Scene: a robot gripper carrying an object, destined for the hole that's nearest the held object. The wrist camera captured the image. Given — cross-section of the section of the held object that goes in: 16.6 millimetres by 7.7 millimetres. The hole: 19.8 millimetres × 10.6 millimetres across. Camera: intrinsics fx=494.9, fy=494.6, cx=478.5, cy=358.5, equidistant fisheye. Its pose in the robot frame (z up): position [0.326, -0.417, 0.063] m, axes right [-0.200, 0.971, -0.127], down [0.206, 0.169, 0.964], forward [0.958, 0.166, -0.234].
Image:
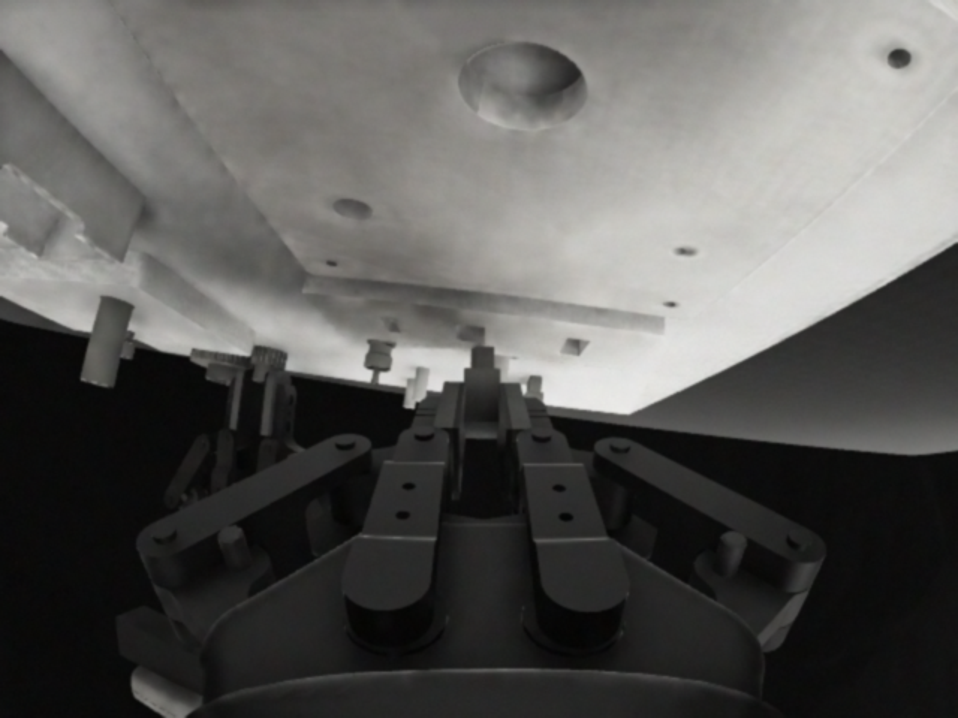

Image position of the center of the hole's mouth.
[469, 334]
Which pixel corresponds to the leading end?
[482, 356]
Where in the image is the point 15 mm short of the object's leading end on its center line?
[481, 397]
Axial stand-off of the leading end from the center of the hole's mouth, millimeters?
7 mm
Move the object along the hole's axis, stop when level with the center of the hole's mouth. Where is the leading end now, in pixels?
[484, 336]
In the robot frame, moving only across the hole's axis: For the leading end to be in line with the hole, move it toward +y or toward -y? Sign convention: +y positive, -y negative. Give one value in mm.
-5
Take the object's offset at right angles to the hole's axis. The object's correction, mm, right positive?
-5 mm
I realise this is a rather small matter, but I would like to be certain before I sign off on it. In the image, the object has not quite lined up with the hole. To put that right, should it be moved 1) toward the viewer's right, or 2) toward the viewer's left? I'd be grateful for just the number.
2
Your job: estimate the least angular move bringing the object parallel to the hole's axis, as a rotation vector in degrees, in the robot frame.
[4, 11, 0]
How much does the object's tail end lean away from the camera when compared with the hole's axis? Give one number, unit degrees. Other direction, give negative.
-10
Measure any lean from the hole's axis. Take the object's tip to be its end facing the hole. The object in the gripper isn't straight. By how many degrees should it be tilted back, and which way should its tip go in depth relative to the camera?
10°, tip toward the camera
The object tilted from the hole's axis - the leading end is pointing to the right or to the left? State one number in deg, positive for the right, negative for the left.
-6
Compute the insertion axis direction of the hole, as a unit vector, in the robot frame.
[0.00, 0.00, -1.00]
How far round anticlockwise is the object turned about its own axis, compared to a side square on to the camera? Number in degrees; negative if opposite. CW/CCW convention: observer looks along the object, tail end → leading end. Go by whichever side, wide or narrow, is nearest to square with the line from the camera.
0
